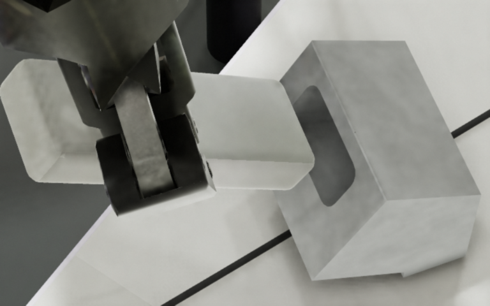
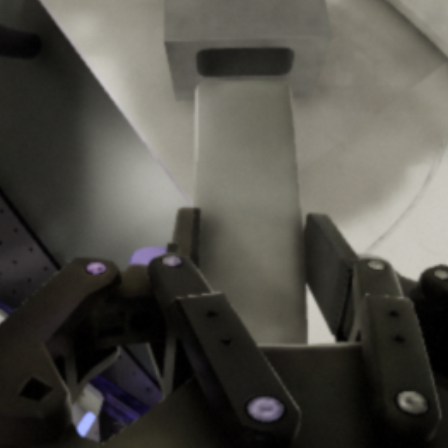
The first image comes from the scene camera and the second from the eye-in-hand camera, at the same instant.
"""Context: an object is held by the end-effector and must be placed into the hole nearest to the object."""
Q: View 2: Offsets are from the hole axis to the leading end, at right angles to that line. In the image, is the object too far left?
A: Yes

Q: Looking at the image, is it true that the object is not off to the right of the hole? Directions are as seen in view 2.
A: Yes

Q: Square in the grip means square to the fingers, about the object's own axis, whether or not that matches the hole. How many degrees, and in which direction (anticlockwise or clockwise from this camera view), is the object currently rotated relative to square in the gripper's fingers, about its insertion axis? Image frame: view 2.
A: 6.9°, anticlockwise

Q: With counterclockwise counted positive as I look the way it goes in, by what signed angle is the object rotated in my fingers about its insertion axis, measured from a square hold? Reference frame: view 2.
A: 6.9°

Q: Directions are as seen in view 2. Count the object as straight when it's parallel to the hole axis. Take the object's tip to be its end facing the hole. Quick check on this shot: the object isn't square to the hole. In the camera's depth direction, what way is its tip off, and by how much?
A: Away from the camera, 6.1°

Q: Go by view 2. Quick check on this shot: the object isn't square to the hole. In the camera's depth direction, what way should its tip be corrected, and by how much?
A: Toward the camera, 6.1°

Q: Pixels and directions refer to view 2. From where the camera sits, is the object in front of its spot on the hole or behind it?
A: in front
